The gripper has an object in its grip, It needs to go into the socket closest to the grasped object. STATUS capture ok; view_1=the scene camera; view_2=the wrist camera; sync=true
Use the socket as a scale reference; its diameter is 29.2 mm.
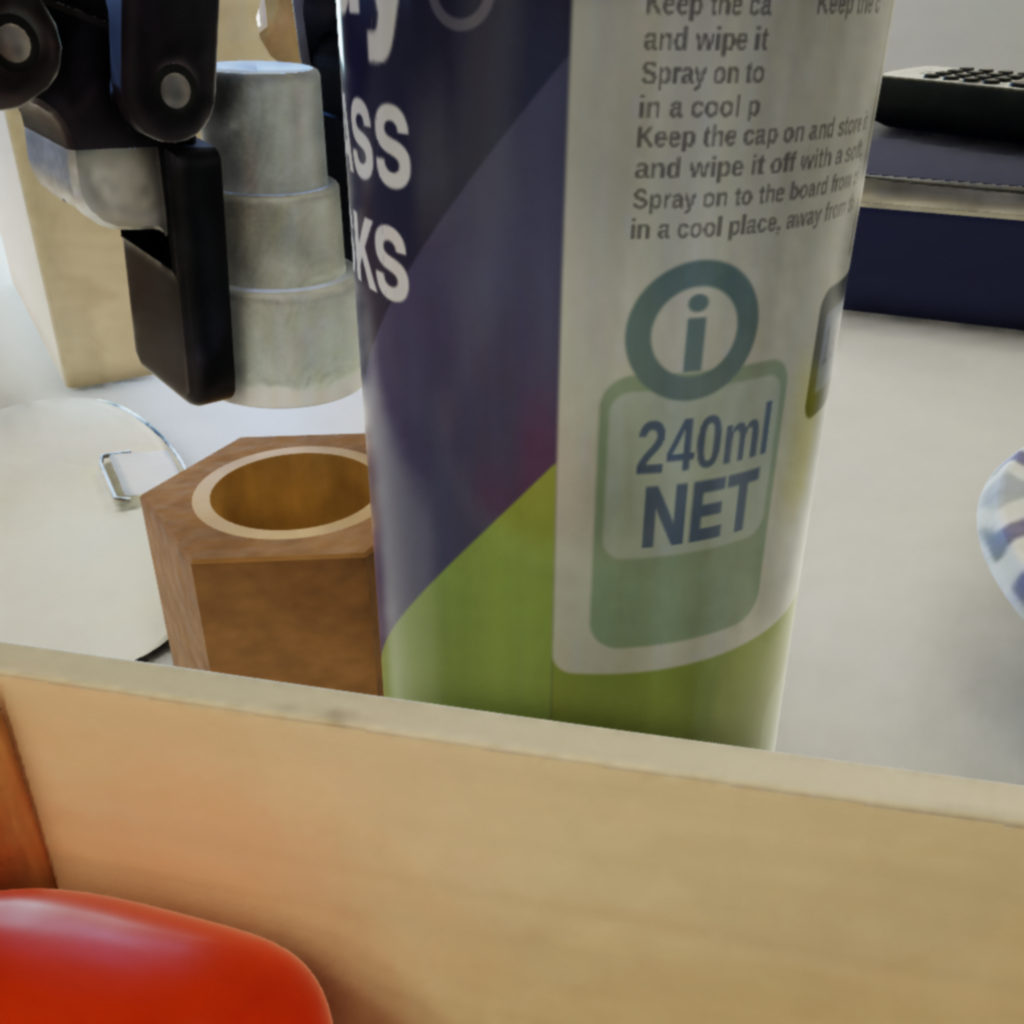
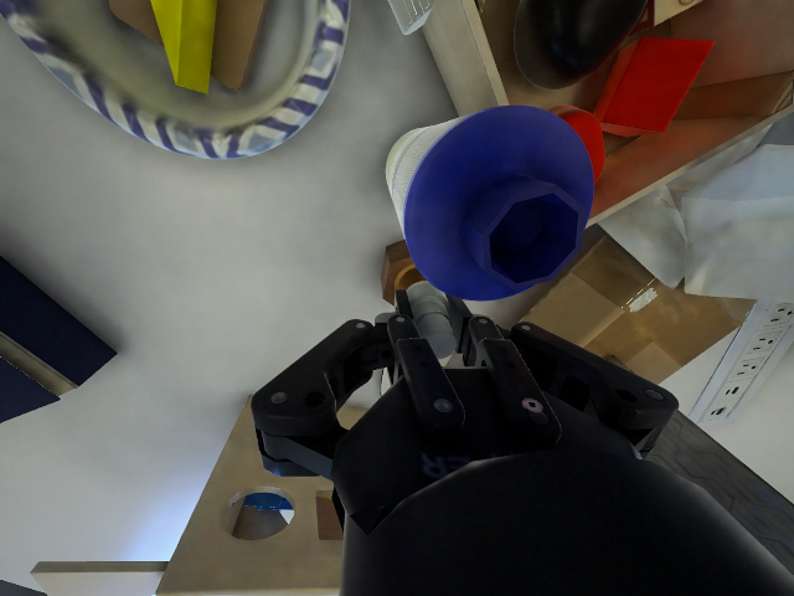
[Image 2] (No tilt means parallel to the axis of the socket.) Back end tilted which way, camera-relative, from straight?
Toward the camera.
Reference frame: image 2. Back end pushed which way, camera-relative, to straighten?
Away from the camera.
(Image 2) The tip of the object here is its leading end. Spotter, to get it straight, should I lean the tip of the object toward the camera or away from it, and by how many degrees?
Toward the camera, 2.7°
